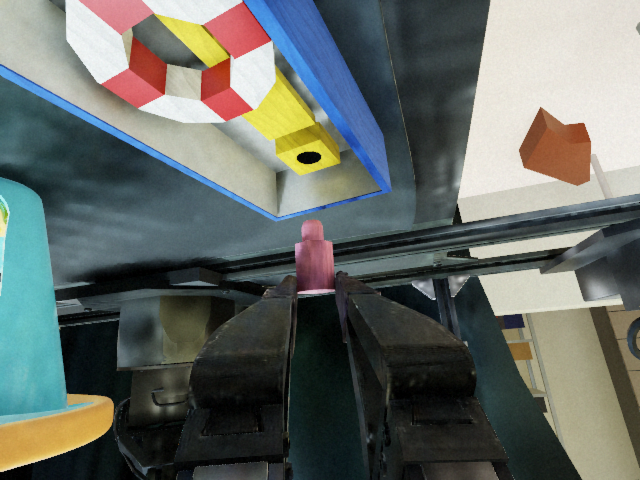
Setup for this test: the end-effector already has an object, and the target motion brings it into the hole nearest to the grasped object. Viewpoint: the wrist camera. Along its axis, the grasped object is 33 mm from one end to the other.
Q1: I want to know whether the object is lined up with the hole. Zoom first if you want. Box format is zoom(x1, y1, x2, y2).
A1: zoom(200, 120, 390, 310)
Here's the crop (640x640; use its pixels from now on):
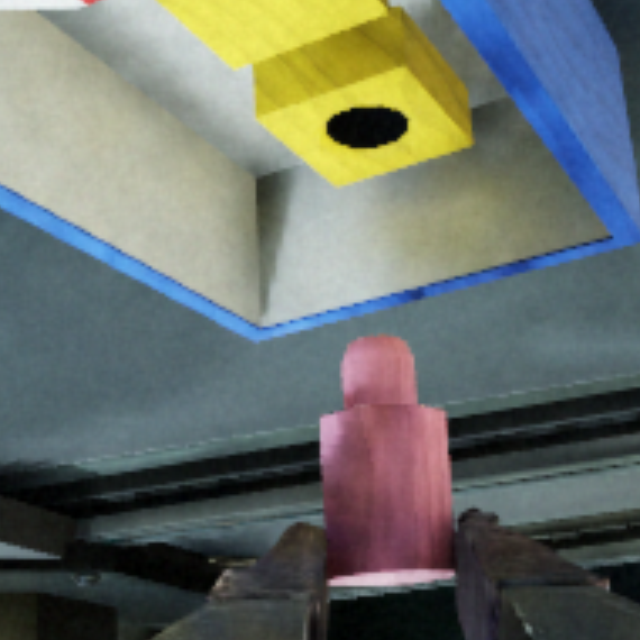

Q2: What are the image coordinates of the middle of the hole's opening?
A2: x=367, y=133

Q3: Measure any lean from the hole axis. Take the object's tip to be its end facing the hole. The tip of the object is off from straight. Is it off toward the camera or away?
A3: toward

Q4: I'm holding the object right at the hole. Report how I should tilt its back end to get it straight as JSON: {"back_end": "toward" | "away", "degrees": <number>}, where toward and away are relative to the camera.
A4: {"back_end": "toward", "degrees": 3}

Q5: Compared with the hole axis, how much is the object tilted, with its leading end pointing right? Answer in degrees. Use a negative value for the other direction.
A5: 0

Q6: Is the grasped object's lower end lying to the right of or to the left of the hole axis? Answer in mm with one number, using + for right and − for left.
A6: -1

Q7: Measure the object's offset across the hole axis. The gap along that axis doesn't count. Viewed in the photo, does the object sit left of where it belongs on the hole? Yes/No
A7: Yes

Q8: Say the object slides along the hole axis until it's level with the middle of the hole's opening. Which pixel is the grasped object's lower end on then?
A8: x=365, y=188

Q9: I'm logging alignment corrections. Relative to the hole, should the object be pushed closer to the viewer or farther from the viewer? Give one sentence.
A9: It should be pushed closer to the viewer.

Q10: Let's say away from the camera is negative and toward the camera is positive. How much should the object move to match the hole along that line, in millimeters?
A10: +15 mm

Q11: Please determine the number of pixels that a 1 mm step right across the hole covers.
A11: 7.4

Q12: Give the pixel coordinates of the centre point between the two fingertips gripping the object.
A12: x=389, y=549

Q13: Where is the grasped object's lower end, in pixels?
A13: x=376, y=343

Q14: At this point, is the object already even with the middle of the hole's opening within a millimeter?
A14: No
